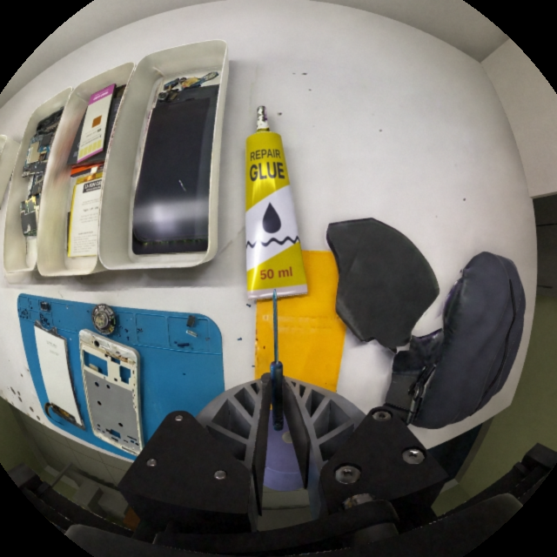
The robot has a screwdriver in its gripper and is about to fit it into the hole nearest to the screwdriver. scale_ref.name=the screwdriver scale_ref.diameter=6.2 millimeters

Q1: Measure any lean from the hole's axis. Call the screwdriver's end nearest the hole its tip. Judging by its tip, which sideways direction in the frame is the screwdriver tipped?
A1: Right
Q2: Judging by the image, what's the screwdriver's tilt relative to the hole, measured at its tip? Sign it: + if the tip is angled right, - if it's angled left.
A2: 5°
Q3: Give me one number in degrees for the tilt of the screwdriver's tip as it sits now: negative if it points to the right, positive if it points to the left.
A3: -5°
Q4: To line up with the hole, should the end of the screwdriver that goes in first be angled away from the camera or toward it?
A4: away
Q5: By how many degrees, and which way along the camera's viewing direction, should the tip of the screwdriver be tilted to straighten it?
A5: 10° away from the camera
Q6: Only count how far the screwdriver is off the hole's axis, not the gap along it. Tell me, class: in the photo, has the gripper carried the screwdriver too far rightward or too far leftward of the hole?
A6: It has carried it too far leftward.
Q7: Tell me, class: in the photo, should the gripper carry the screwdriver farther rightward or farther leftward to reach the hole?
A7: It should carry it farther rightward.
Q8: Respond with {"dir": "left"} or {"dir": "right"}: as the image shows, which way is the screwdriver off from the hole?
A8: {"dir": "left"}
